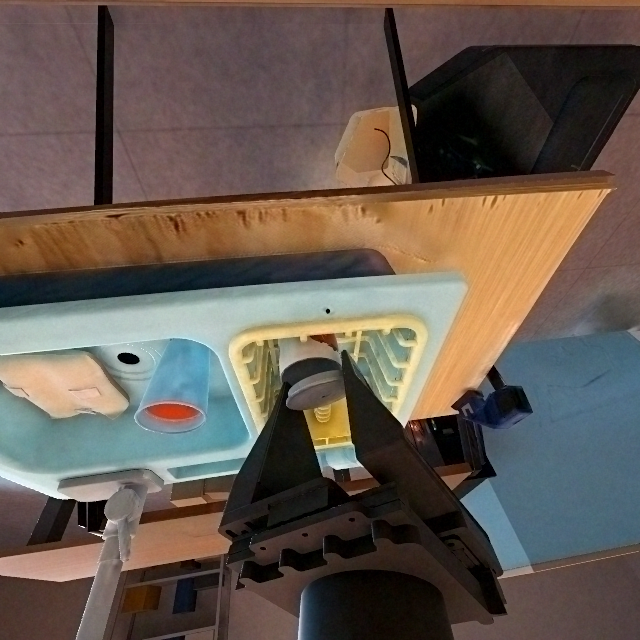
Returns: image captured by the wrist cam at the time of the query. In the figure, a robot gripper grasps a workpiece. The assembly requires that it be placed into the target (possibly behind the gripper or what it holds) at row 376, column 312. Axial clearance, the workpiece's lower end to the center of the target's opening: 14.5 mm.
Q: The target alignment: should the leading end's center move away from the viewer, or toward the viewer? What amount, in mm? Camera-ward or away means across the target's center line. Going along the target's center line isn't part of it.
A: away, 10.6 mm
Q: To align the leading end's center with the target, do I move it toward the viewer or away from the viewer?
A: away
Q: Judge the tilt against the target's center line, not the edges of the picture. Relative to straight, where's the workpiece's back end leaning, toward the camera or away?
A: It's leaning away from the camera.
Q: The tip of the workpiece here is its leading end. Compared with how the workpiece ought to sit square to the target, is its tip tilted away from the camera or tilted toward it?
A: Toward it
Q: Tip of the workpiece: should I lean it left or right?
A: Right.
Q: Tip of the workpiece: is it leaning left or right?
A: Left.
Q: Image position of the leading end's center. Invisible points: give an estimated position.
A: [319, 385]
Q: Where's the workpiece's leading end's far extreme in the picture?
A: [320, 395]
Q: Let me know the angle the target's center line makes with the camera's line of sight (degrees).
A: 56°
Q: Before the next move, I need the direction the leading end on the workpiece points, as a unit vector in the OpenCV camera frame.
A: [-0.28, -0.81, 0.52]
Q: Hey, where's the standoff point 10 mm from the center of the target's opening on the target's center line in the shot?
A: [313, 389]
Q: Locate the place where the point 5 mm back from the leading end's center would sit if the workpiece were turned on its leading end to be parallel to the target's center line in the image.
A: [321, 392]
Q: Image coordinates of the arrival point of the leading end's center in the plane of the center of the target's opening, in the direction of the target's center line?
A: [316, 366]
